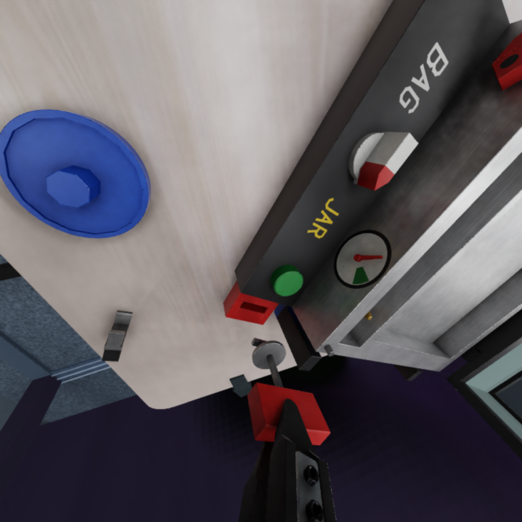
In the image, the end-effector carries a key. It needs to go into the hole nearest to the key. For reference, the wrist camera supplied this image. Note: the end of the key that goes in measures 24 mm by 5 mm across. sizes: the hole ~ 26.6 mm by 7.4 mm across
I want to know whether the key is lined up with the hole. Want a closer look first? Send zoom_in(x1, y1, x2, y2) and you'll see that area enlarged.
zoom_in(160, 290, 340, 470)
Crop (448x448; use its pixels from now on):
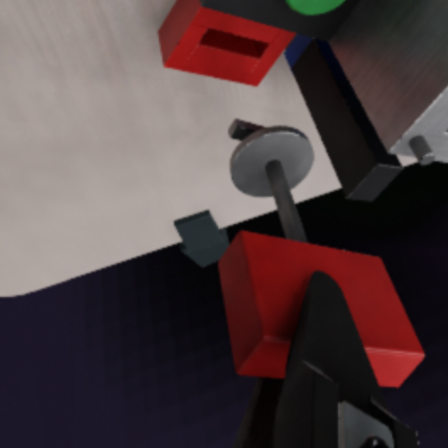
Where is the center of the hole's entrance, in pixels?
[235, 44]
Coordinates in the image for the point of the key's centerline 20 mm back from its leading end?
[277, 179]
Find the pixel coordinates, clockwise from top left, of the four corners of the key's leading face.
[233, 115], [294, 133], [287, 143], [227, 126]
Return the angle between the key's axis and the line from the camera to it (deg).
46.0
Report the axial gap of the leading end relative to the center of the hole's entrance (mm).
33.6
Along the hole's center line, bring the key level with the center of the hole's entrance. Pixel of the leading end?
[237, 55]
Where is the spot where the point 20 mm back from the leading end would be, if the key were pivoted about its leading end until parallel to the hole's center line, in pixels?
[280, 186]
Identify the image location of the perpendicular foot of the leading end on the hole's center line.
[259, 118]
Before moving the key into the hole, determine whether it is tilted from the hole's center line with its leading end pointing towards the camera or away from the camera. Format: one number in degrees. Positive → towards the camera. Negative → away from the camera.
-9.5
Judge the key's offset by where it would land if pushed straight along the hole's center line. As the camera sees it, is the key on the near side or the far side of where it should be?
the far side
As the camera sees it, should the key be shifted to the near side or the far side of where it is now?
the near side
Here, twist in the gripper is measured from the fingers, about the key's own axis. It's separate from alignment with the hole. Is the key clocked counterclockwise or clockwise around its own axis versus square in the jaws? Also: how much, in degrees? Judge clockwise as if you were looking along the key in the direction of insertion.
1.1 deg counterclockwise
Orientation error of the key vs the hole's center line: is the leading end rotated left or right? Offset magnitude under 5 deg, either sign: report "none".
none
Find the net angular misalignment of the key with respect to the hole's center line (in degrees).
9.5
